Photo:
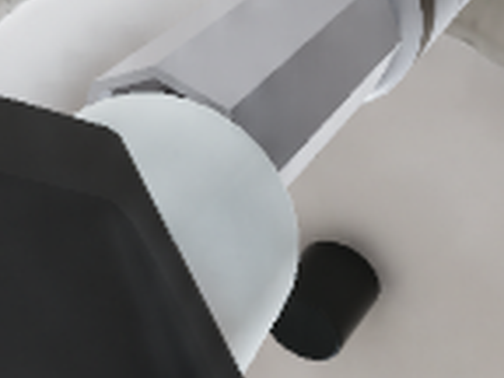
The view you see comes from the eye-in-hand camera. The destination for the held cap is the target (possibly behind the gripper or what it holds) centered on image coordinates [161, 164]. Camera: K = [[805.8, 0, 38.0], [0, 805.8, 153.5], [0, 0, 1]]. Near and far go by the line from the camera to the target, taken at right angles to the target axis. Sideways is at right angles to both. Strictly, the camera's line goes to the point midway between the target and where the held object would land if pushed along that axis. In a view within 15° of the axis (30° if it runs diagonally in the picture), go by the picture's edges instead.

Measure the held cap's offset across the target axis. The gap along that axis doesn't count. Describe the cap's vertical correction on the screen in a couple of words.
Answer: Move it up
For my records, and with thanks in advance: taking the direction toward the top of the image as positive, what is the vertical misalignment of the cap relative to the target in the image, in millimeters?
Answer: -4.8 mm
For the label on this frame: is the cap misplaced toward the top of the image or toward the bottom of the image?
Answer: Bottom
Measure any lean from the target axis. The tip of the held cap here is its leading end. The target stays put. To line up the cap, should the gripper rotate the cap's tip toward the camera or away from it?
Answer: Rotate the tip 12° toward the camera.
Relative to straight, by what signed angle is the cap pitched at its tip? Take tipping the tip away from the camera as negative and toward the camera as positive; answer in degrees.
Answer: -12°
